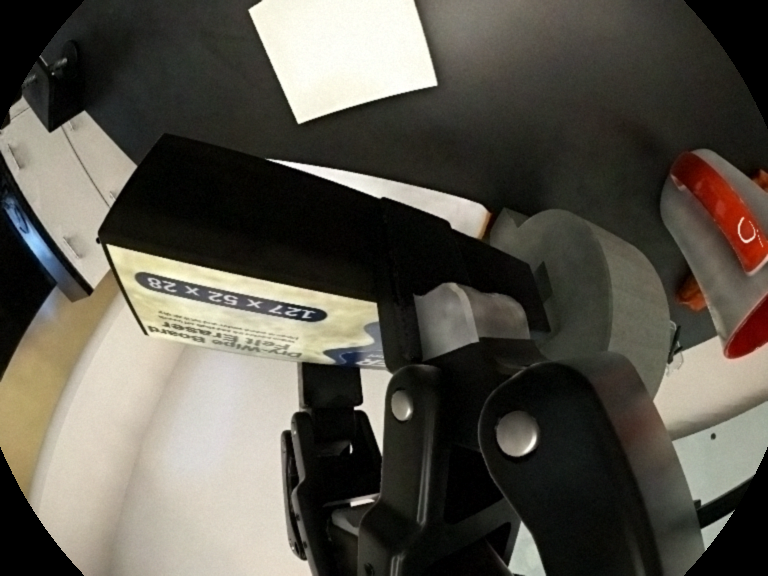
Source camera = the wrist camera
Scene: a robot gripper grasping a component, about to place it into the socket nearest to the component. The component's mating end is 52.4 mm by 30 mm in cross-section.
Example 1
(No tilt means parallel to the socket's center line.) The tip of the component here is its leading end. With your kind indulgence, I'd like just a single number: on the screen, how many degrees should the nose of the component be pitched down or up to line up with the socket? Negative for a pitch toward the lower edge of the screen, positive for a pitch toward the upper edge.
-2°
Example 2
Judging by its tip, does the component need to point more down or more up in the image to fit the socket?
down
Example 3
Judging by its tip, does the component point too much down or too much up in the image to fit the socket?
up
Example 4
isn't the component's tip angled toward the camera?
no
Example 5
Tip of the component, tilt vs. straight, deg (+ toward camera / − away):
-27°
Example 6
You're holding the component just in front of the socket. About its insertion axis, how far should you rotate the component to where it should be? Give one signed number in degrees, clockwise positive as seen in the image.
-5°
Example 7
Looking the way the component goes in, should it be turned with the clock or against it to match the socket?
Against it
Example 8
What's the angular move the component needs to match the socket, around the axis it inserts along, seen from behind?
5 degrees counterclockwise
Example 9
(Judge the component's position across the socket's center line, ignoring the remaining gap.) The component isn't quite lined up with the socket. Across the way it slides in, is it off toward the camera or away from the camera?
toward
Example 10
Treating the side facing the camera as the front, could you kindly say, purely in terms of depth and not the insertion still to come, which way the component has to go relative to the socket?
Toward the back
